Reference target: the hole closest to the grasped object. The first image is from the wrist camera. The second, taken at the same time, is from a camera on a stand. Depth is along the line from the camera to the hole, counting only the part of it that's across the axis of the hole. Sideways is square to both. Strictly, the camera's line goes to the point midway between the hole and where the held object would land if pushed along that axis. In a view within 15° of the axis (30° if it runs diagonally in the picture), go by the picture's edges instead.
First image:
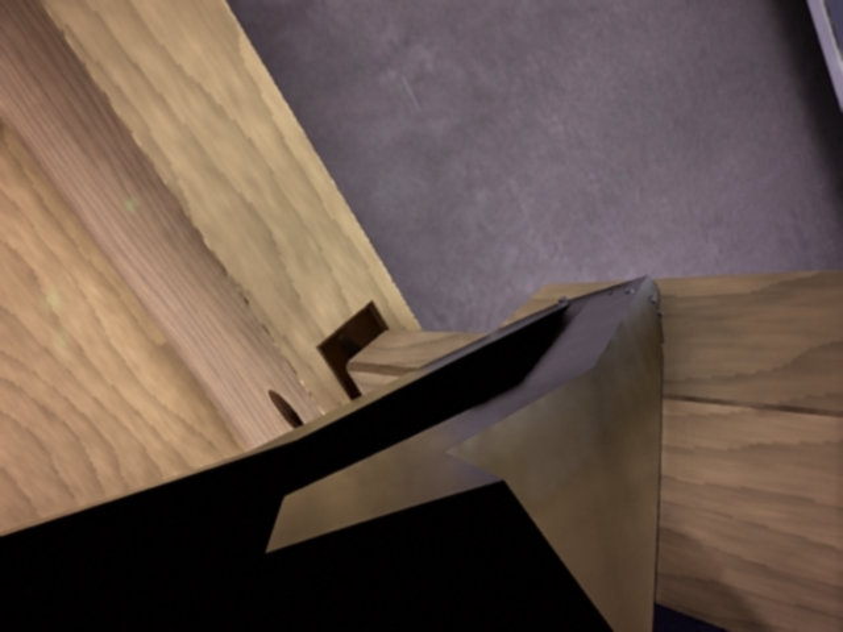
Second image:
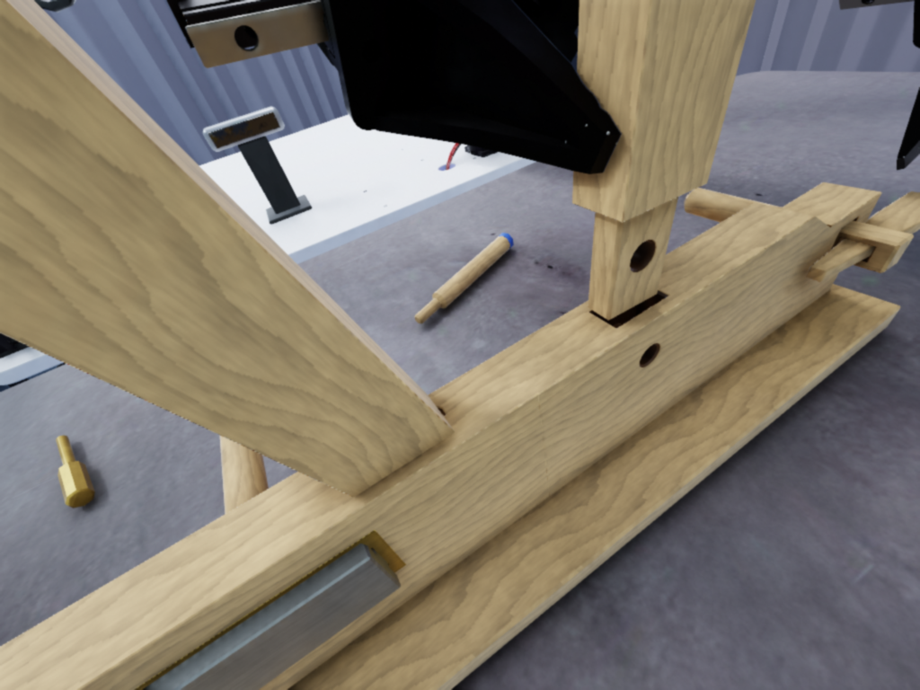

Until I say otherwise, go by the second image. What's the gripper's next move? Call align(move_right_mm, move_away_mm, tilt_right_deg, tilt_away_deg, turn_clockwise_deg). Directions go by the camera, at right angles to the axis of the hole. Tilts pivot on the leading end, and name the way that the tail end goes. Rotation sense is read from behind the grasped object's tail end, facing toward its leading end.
align(2.2, 2.3, -2, -1, -1)
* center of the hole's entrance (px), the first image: [383, 383]
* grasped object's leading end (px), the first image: [399, 401]
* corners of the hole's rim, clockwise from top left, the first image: [319, 347], [372, 303], [441, 416], [393, 461]
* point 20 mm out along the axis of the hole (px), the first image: [456, 399]
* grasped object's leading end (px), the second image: [621, 301]
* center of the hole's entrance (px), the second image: [628, 303]
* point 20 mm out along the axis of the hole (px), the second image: [634, 251]
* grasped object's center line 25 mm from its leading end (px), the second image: [632, 232]
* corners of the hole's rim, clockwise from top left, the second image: [590, 311], [639, 282], [667, 295], [616, 327]
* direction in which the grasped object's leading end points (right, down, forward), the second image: [0.16, 0.73, 0.66]
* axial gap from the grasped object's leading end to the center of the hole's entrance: 2.3 mm
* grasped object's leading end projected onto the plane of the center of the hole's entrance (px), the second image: [621, 307]
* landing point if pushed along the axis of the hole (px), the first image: [391, 399]
